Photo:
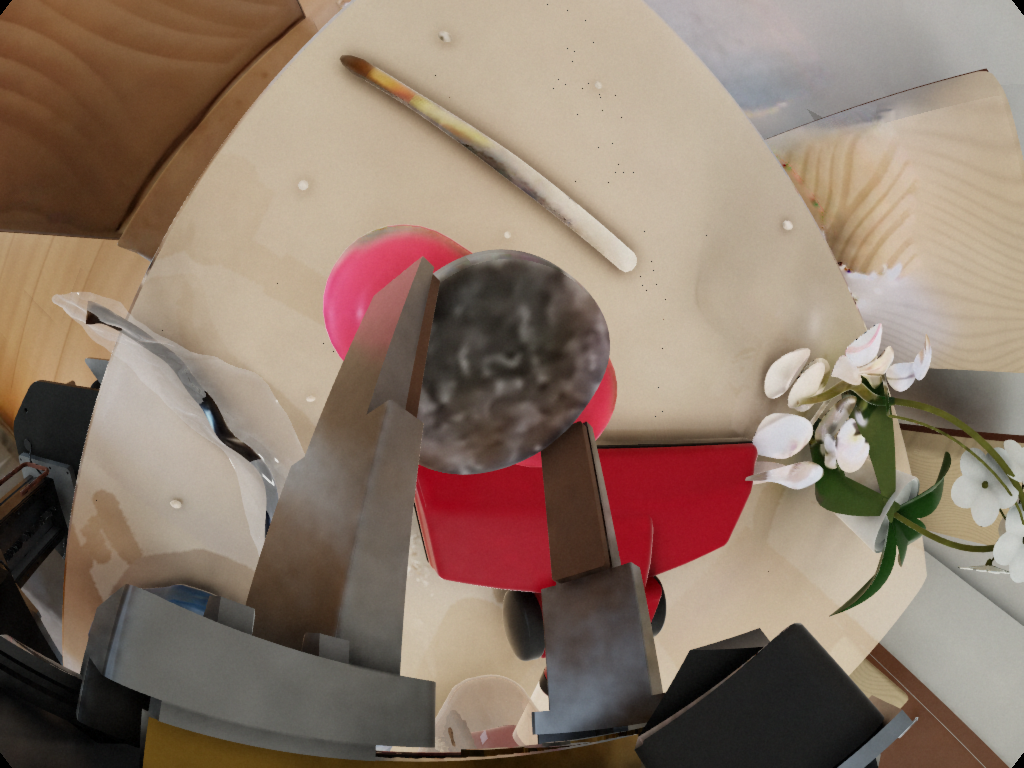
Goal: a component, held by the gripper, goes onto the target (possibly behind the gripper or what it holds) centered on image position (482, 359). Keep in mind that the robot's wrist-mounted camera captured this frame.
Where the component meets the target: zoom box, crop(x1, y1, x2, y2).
crop(240, 150, 720, 630)
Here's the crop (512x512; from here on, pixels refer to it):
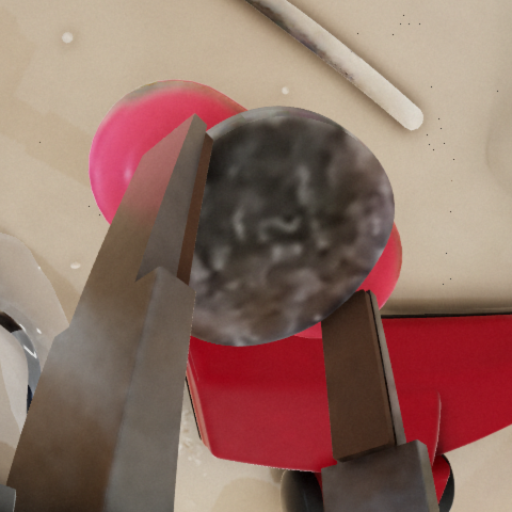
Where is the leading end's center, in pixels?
(267, 232)
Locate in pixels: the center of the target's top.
(258, 223)
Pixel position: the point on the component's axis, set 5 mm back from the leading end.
(272, 242)
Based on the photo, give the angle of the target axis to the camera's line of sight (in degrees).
17
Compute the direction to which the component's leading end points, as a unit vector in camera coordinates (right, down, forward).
[-0.31, -0.51, 0.80]
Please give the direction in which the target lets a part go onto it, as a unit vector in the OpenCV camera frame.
[-0.23, -0.29, 0.93]
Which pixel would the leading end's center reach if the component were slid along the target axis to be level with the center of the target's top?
(260, 222)
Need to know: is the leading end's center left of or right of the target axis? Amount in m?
0.0004 m right
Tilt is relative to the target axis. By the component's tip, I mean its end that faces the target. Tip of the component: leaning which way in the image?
Left
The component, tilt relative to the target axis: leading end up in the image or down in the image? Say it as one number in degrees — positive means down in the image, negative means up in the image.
-14
